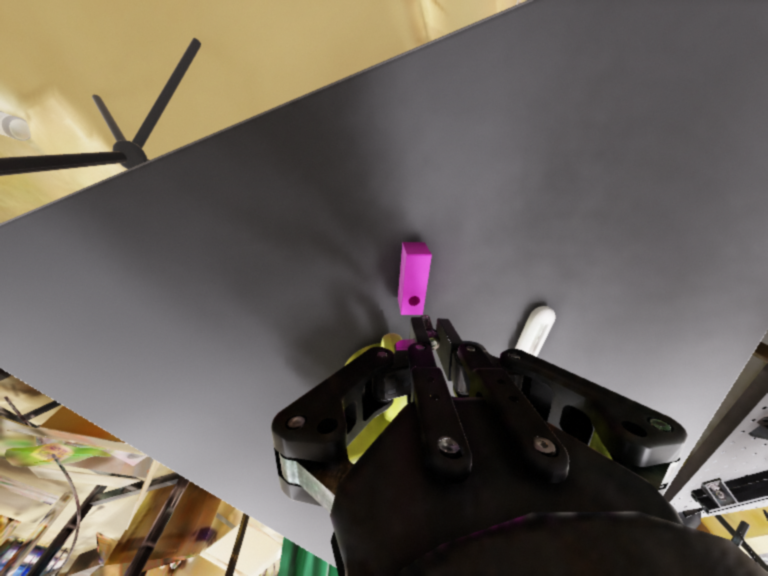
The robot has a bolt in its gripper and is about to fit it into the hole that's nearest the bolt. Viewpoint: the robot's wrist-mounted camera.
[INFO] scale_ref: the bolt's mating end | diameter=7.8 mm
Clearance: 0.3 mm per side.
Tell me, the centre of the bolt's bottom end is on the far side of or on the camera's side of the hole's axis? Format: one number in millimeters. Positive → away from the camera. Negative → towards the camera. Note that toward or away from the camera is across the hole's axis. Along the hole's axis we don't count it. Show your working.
Leading end at [424, 319], hole at [414, 301]
Gap along the axis ≈ 11.8 mm
Pushed straight in, it lands at [421, 309]
Its miss has a component of 10.0 px away from the camera
Scale that way ≈ 1.1 px/mm
Offset = 10.0 / 1.1 = 9.1 mm
Answer: 9.1
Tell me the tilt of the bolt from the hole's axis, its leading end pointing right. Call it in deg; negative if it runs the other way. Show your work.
Leading end at [424, 319]
20 mm back along its center line: [429, 339]
If it were straight, that would be at [430, 338]
The difference has a component of 0.9 px left
At about 1.59 px/mm, that's 0.9 / 1.59 = 0.6 mm
Its rear end leans asin(0.6 / 20) = 2° that way, so its leading end points right
Answer: 2
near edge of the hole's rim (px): [412, 296]
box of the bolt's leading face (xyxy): [418, 314, 430, 323]
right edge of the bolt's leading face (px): [429, 317]
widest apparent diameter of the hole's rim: 12 px
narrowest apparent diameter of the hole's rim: 10 px
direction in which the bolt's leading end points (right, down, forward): [-0.04, -0.53, 0.85]
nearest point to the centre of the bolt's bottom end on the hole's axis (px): [417, 310]
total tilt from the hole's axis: 2 deg
